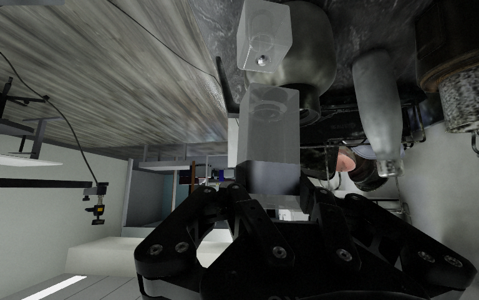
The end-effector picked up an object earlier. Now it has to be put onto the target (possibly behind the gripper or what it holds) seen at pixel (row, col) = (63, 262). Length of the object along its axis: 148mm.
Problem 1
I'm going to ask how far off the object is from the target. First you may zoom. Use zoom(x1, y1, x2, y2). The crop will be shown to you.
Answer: zoom(220, 40, 330, 150)
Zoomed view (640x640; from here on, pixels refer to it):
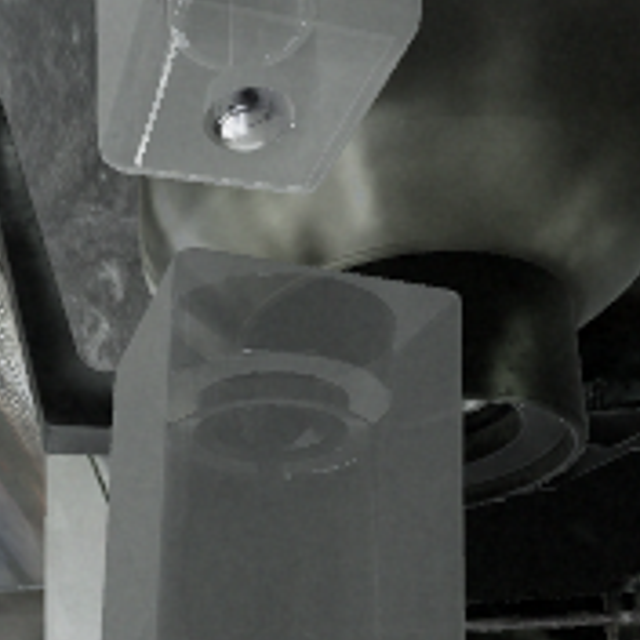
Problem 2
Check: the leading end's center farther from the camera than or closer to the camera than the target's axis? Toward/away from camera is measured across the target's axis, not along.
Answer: farther
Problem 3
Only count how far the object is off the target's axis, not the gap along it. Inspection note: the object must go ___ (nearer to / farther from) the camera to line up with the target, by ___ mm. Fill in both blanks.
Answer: Nearer to, 2.8 mm
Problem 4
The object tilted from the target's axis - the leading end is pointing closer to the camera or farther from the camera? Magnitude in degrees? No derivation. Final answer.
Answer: closer, 1°
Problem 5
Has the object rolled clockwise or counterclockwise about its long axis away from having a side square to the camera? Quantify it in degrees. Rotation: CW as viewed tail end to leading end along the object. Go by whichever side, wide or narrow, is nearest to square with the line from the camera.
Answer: clockwise, 20°
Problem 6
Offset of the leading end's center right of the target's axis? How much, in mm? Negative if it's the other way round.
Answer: 2.5
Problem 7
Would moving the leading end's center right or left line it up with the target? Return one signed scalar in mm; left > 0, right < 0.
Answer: 2.5
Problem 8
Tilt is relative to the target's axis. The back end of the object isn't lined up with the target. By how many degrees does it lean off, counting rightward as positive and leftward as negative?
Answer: -4°
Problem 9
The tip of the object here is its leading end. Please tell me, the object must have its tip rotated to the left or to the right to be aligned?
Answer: To the left.
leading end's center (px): [273, 335]
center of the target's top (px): [249, 134]
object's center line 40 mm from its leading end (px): [267, 558]
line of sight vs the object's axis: 63°
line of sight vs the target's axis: 52°
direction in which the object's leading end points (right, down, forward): [0.05, -0.98, 0.19]
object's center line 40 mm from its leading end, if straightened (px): [284, 556]
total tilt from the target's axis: 4°
